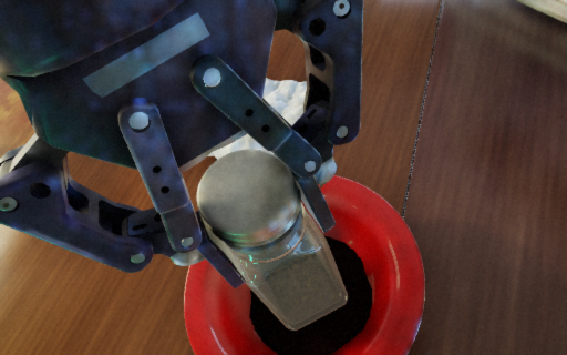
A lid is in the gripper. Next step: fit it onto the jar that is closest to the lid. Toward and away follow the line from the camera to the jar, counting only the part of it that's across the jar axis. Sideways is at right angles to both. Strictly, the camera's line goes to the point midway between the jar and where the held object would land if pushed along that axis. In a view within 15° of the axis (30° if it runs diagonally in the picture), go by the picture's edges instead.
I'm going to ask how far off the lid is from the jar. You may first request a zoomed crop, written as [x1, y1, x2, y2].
[170, 140, 360, 330]
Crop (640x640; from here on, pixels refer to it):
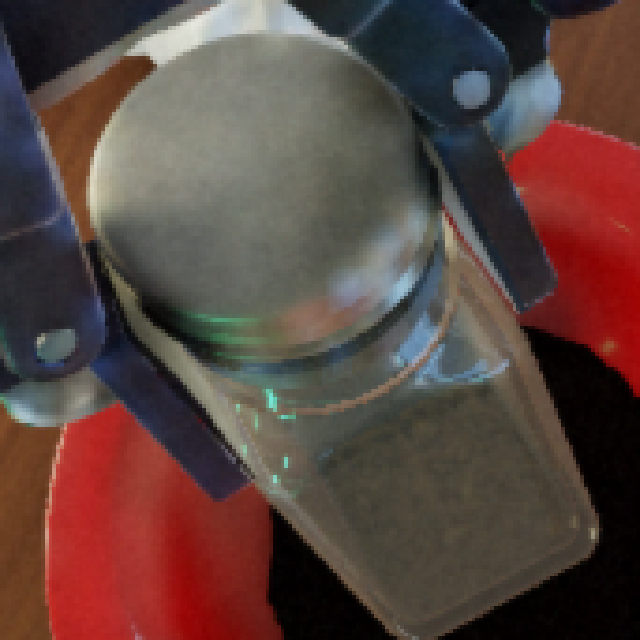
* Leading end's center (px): x=273, y=208
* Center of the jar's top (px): x=284, y=233
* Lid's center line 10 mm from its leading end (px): x=249, y=174
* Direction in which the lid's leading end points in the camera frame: [0.24, 0.50, 0.83]
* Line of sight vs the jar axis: 35°
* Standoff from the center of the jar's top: 1.6 mm
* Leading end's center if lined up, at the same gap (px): x=281, y=228
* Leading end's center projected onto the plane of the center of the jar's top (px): x=276, y=214

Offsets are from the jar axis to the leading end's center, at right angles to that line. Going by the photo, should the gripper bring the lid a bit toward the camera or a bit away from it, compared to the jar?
A bit toward the camera, 3.5 mm.

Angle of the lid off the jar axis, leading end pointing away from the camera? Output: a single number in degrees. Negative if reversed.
4

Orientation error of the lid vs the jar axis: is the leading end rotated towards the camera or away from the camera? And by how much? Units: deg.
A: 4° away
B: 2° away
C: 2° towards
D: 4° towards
A
